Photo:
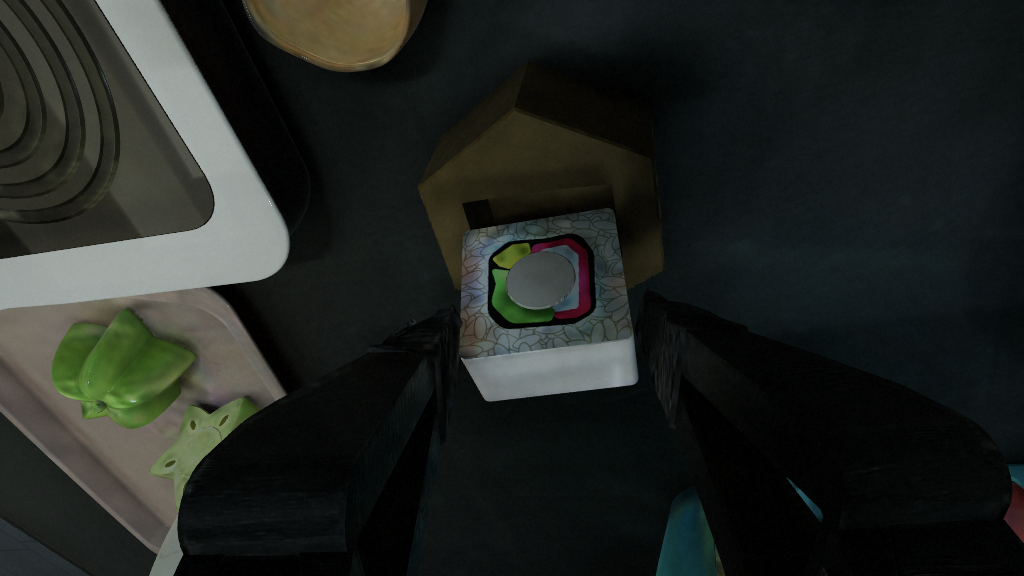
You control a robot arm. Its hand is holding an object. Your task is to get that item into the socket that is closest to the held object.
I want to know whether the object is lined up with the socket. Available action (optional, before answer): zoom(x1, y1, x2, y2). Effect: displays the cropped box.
zoom(390, 70, 720, 400)
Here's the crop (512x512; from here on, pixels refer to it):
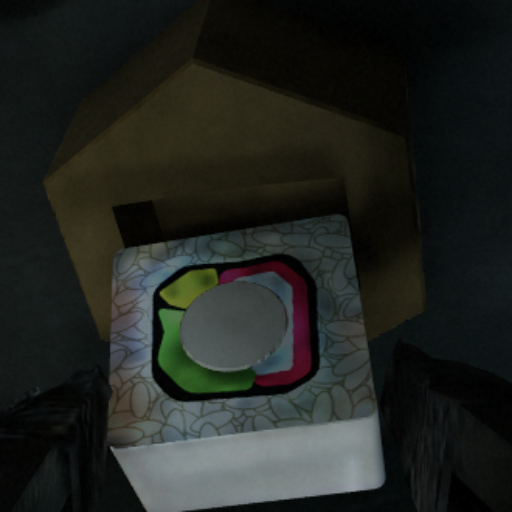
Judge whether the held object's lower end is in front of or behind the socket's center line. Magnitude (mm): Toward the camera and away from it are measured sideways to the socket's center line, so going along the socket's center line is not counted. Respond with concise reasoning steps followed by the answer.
Leading end at [239, 273], socket at [237, 249]
Gap along the axis ≈ 6.4 mm
Pushed straight in, it lands at [243, 250]
Its miss has a component of 0.5 px away from the viewer
Scale that way ≈ 4.82 px/mm
Offset = 0.5 / 4.82 = 0.1 mm
Final answer: 0.1 mm behind
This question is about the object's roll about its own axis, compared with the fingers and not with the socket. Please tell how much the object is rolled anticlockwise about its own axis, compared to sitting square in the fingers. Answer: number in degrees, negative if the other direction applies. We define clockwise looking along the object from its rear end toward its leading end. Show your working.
Across its leading end, its midline runs from [130, 290] to [352, 256]
Square in the fingers, that would run from [126, 276] to [351, 270]
So it's rolled about 11° anticlockwise
Final answer: +11
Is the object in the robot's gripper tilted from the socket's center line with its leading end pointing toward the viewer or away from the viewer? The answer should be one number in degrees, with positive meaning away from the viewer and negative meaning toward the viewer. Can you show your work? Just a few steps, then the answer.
Leading end at [239, 273]
30 mm back along its center line: [249, 432]
If it were straight, that would be at [218, 401]
The difference has a component of 30.9 px away from the viewer
At about 4.89 px/mm, that's 30.9 / 4.89 = 6.3 mm
Its rear end leans asin(6.3 / 30) = 12° that way, so its leading end points toward the viewer
Final answer: -12
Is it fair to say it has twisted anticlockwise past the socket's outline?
No
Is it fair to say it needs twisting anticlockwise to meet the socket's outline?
Yes
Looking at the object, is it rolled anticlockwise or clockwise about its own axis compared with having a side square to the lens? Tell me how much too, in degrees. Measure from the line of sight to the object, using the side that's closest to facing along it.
7° anticlockwise
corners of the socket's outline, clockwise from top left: [110, 204], [343, 175], [361, 292], [146, 313]
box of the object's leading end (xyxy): [113, 212, 357, 326]
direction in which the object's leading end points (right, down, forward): [-0.02, -0.81, 0.59]
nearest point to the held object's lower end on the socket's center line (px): [233, 272]
